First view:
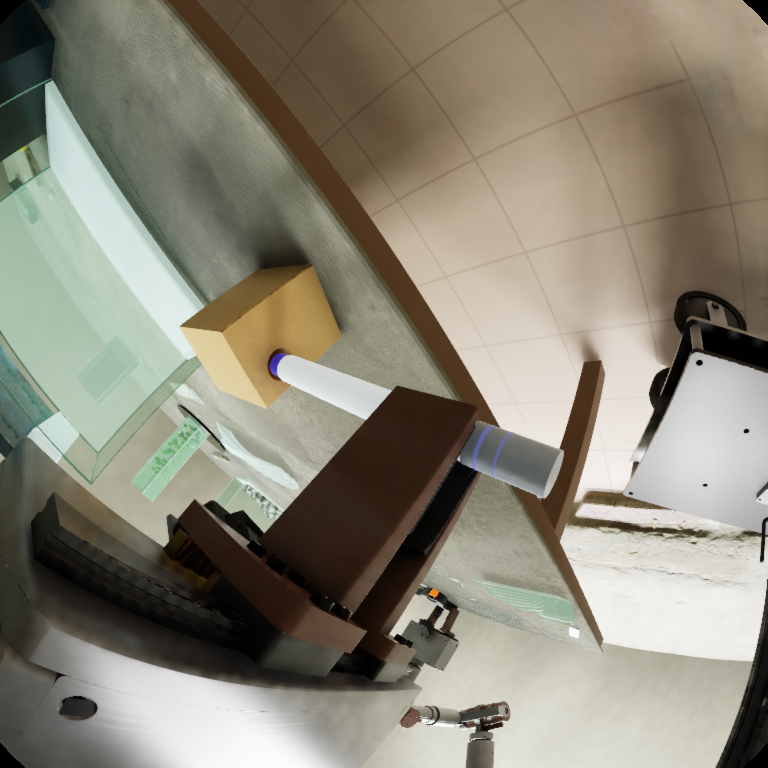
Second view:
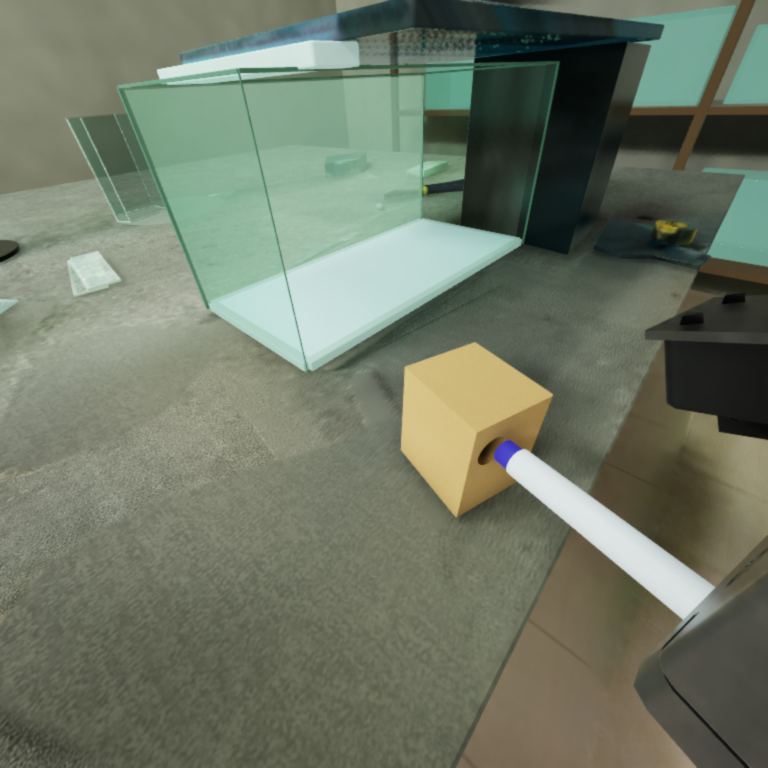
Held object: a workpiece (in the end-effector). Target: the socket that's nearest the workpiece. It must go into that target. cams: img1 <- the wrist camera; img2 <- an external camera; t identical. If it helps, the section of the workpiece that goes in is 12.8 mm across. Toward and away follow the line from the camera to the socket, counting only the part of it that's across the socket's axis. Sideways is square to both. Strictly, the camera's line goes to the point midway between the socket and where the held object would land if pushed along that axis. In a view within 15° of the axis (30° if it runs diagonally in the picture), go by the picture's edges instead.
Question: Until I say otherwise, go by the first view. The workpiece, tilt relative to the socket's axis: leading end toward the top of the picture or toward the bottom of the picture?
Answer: up
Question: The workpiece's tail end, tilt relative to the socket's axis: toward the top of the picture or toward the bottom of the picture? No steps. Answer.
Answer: down
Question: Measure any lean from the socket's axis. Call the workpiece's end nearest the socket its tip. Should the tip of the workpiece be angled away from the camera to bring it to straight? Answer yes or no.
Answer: no
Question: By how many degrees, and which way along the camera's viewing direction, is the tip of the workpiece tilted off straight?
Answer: 3.8° away from the camera
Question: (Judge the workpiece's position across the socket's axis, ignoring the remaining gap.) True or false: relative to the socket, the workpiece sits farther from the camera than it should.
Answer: False
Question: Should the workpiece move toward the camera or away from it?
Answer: away
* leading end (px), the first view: (279, 364)
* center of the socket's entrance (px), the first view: (281, 364)
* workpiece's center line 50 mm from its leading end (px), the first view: (348, 393)
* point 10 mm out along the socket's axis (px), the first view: (293, 367)
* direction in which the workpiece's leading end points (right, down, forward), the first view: [-0.73, -0.25, 0.63]
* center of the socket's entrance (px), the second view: (491, 451)
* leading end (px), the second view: (503, 450)
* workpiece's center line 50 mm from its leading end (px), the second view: (614, 538)
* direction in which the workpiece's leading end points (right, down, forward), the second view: [-0.49, -0.45, 0.75]
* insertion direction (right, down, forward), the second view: [-0.51, -0.54, 0.68]
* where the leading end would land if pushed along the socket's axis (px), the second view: (497, 445)
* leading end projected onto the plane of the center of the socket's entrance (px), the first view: (275, 363)
